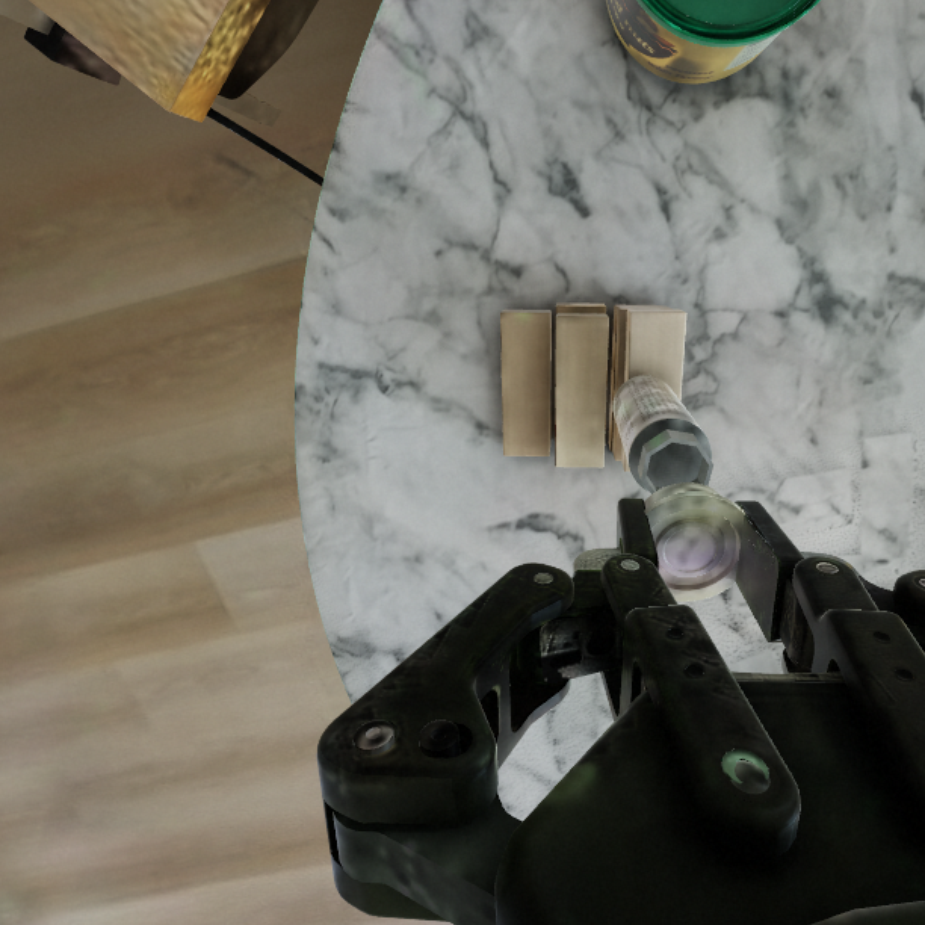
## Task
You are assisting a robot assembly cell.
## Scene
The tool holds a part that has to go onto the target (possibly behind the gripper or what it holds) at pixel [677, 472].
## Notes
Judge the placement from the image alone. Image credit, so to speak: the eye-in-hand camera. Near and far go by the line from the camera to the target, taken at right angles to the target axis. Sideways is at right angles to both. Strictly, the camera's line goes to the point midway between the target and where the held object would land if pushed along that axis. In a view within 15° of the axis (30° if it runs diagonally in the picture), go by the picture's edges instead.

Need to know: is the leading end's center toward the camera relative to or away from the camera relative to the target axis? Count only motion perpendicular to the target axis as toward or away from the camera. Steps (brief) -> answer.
Leading end at (682, 524), target at (677, 472)
Gap along the axis ≈ 23.5 mm
Pushed straight on, it lands at (669, 493)
Its miss has a component of 15.7 px away from the camera
Scale that way ≈ 2.83 px/mm
Offset = 15.7 / 2.83 = 5.5 mm
Answer: Away
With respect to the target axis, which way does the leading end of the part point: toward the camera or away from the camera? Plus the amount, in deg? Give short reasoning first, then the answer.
If it were straight, the part would be seen about 28° from end-on
It's seen about 35° from end-on
Its rear end leans 35 - 28 = 7° away from the camera, so its leading end points toward the camera
Answer: Toward, 7°
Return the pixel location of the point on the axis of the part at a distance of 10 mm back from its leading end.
(688, 545)
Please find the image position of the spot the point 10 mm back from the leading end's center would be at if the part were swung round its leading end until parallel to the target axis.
(689, 540)
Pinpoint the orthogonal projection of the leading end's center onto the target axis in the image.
(692, 501)
